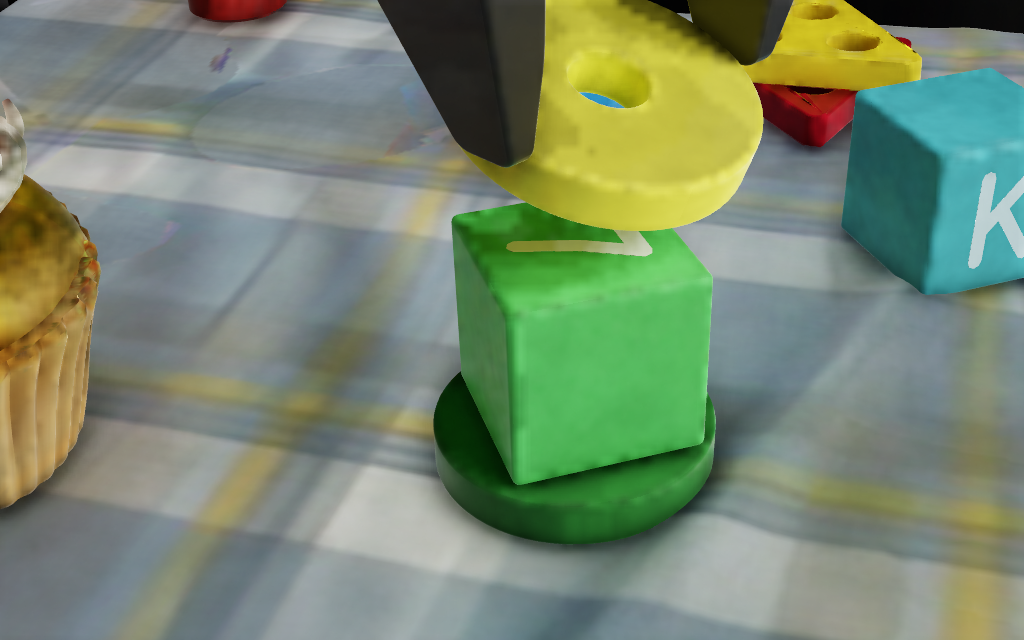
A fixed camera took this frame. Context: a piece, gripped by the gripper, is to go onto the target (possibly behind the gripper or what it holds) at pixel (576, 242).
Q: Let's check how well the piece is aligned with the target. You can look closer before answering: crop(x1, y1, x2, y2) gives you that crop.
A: crop(330, 0, 810, 480)
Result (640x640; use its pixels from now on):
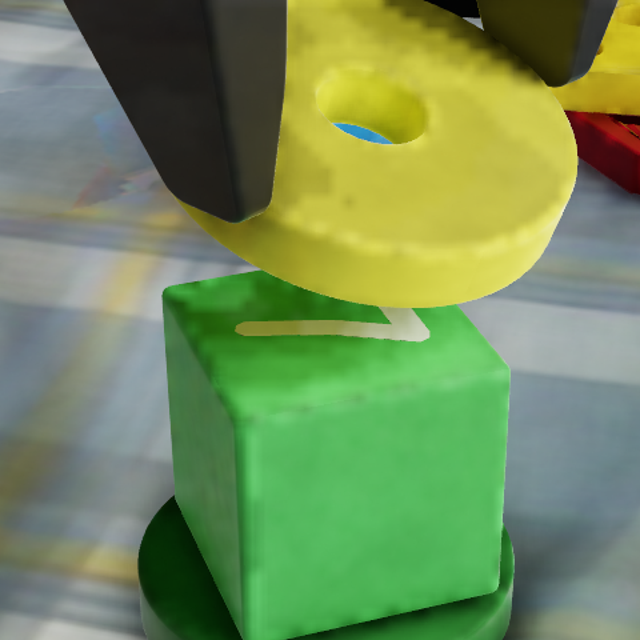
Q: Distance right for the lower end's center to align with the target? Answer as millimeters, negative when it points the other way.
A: -3
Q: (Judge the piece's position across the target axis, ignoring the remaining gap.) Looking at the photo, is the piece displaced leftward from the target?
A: No
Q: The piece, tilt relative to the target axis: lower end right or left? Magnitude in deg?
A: Left, 15 degrees
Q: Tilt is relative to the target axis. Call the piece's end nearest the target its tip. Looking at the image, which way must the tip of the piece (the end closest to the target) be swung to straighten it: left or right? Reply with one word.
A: right
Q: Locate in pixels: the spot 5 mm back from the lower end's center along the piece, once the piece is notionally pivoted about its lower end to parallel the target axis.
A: (353, 118)
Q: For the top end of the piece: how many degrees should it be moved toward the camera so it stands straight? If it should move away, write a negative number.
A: -14°
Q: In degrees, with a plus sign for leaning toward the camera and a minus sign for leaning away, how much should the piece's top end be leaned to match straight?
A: -14°
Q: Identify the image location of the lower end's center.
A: (353, 162)
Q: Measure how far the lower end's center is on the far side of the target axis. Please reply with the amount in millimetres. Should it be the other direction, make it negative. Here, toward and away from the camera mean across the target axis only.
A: +5
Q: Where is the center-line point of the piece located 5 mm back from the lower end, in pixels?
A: (366, 125)
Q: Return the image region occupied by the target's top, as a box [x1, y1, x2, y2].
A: [156, 238, 516, 421]
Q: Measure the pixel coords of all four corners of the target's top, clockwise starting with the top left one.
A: (156, 283), (408, 238), (516, 365), (235, 421)
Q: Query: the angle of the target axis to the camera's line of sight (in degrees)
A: 60 degrees
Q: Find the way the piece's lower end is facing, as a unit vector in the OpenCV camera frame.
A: [-0.22, 0.66, 0.72]
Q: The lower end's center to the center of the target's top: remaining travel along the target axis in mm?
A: 16 mm
